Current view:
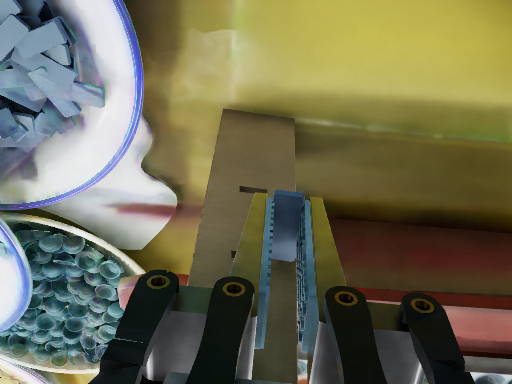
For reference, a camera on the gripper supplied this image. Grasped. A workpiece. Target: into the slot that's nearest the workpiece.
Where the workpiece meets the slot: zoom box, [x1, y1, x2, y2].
[170, 160, 340, 330]
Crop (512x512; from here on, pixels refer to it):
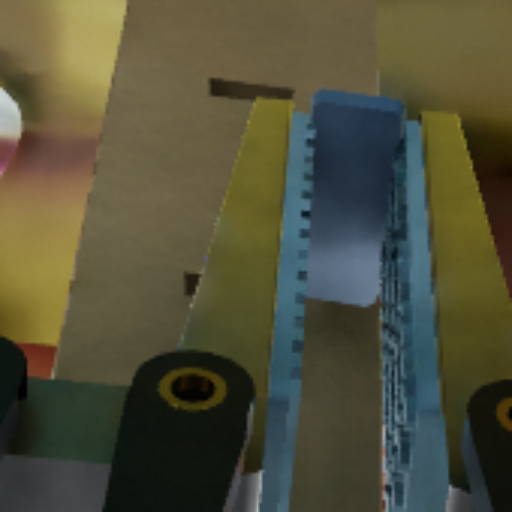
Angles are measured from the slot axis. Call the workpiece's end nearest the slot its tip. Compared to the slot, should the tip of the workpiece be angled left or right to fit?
Left.
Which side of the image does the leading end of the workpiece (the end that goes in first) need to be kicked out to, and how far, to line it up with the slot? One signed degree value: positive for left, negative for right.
4°
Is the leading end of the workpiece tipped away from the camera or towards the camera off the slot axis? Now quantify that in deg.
Towards, 1°
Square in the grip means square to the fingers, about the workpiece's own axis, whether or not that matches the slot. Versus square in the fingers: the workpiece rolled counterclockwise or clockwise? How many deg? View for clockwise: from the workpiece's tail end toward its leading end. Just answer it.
Clockwise, 4°
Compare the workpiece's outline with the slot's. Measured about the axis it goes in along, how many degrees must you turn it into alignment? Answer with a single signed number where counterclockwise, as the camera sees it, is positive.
+6 degrees
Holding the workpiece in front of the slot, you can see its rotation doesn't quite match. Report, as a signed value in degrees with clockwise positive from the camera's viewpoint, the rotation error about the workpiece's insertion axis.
+6 degrees
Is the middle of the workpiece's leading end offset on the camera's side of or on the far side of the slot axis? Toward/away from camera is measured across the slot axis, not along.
Camera's side
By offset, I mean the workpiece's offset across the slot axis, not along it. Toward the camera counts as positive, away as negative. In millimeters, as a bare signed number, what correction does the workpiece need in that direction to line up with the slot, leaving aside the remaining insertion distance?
-5
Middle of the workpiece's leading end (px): (334,298)
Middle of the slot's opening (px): (233,290)
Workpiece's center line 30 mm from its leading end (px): (355,126)
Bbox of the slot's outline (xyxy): [184, 272, 282, 306]
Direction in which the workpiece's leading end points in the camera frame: [-0.06, 0.80, 0.60]
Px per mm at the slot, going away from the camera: 5.0
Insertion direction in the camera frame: [-0.13, 0.78, 0.62]
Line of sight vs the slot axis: 45°
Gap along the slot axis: 8 mm
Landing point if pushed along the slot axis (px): (325,336)
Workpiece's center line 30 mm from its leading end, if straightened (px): (371,131)
